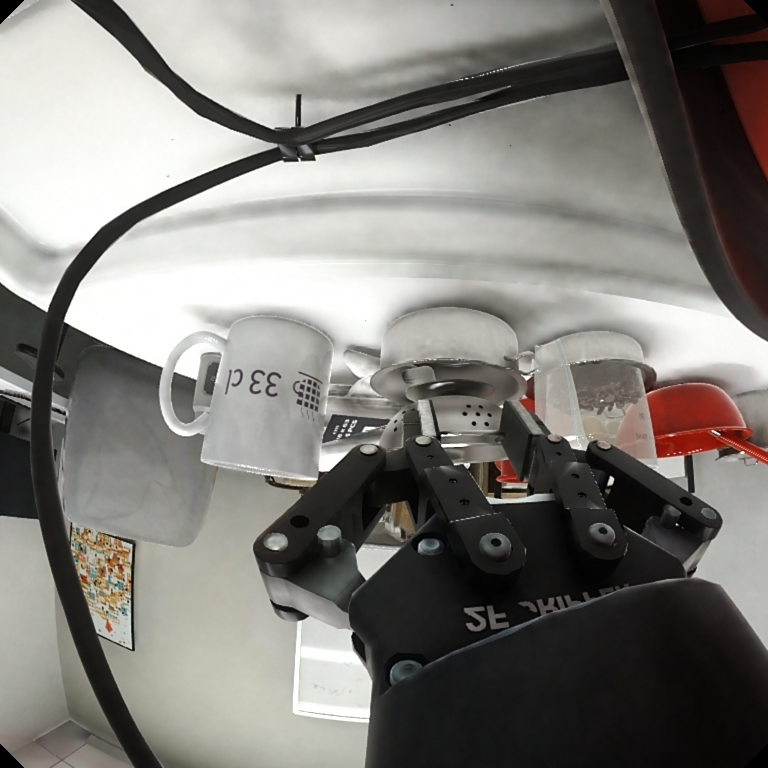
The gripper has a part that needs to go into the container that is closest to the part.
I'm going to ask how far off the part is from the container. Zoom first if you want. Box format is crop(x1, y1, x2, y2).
crop(340, 290, 580, 530)
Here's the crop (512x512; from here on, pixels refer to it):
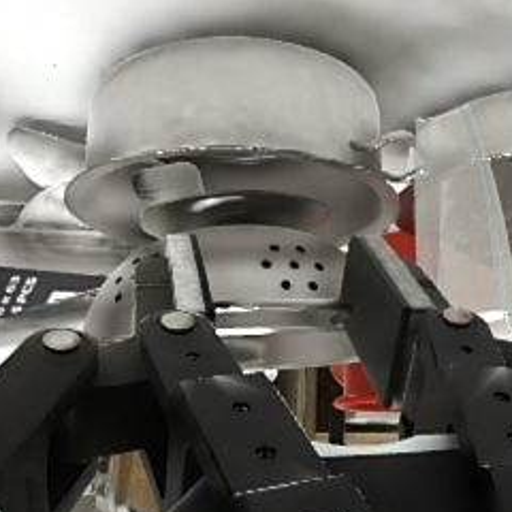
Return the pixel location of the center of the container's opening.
[232, 213]
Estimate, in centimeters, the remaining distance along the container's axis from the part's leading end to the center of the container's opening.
0.20 cm
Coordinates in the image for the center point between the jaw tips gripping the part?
[268, 275]
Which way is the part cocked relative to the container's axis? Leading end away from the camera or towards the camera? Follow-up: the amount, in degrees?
2 deg towards
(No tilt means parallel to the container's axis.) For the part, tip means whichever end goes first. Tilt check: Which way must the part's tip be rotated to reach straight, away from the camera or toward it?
The tip must be rotated 2° away from the camera.
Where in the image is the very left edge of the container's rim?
[82, 209]
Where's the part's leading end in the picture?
[234, 219]
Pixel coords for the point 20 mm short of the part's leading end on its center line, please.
[236, 285]
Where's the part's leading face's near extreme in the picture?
[235, 189]
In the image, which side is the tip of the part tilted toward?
Left
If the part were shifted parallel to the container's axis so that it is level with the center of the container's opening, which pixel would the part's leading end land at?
[234, 212]
